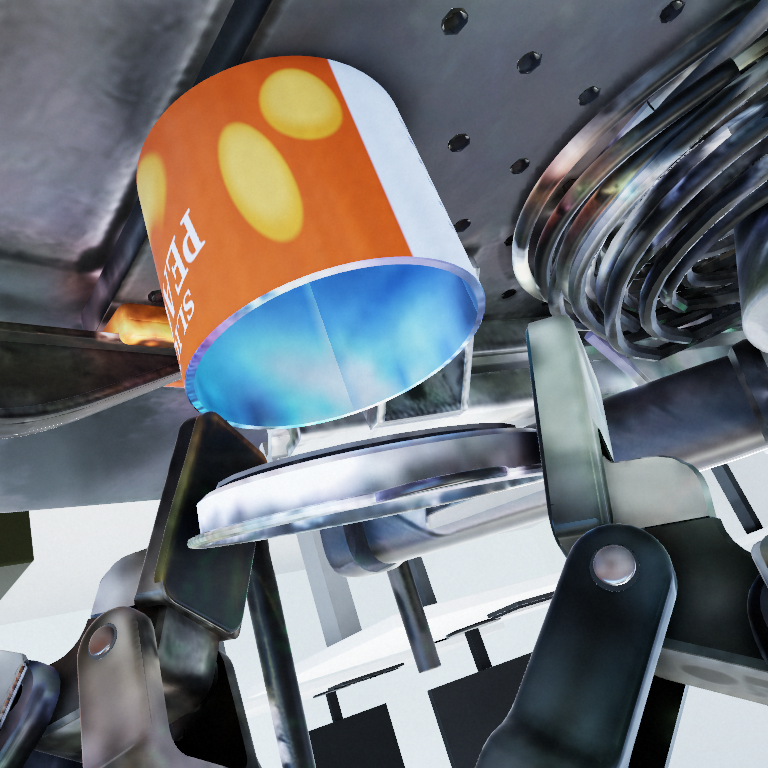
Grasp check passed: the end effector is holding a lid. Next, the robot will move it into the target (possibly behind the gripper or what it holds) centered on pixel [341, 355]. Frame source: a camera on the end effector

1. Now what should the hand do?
Swing the lid's back end 7° right and 11° towards the camera, pivoting on its leading end. Shift the lid 1.4 mm right and 12.4 mm away from the camera. Then slide it straight in.
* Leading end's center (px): (368, 460)
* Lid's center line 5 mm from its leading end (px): (374, 488)
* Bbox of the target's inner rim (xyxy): [193, 262, 477, 424]
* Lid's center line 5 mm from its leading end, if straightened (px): (377, 486)
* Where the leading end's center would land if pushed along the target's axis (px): (325, 329)
